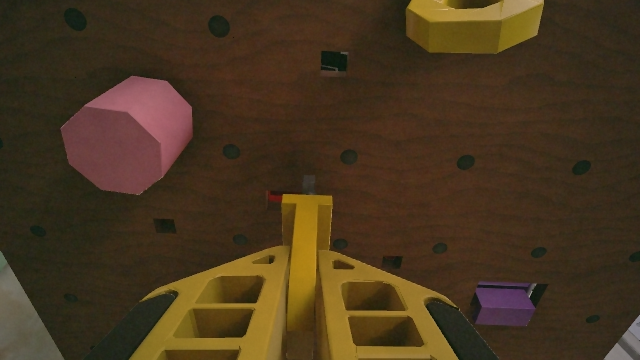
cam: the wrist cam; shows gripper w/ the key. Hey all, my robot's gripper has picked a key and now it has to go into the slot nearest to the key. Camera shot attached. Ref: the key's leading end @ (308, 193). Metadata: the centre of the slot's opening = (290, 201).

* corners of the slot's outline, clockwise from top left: (265, 190), (315, 192), (314, 212), (266, 209)
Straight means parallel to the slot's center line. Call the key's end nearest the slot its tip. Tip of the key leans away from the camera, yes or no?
No
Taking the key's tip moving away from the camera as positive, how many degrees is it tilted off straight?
-4°
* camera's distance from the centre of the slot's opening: 13.8 cm
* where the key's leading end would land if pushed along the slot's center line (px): (309, 178)
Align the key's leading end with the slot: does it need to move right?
no
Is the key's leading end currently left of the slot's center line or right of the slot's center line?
right
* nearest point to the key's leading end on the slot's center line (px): (288, 217)
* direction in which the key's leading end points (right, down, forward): [0.01, -0.60, 0.80]
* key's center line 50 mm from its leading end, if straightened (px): (299, 325)
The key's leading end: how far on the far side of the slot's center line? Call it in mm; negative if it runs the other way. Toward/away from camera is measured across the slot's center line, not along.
-10.9
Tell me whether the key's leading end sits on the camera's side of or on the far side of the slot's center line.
camera's side
